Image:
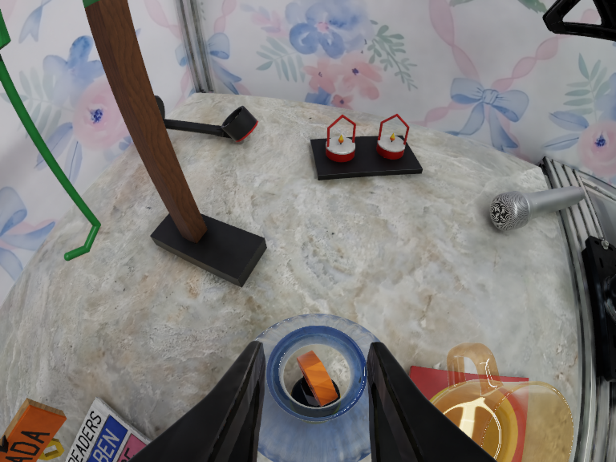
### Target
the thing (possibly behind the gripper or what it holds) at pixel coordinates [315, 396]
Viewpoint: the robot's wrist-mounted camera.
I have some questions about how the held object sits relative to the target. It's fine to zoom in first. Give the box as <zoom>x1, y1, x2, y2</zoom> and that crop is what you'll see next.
<zoom>180, 172, 470, 462</zoom>
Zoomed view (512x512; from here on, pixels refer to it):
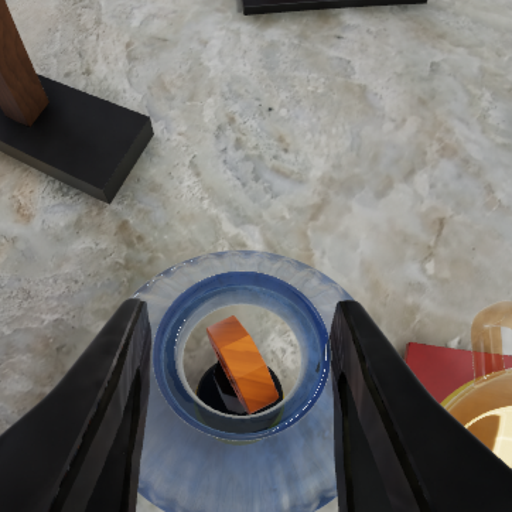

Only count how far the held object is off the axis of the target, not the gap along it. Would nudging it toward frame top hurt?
Yes

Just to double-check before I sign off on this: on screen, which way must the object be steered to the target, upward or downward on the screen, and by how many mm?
Downward, 2.4 mm

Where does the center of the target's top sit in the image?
(239, 396)

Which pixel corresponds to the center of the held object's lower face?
(240, 387)

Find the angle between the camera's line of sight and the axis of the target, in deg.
5°

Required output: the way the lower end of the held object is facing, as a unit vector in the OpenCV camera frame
[0.02, 0.60, 0.80]

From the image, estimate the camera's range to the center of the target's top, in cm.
17.7 cm

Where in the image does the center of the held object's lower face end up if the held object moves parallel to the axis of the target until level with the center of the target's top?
(240, 389)
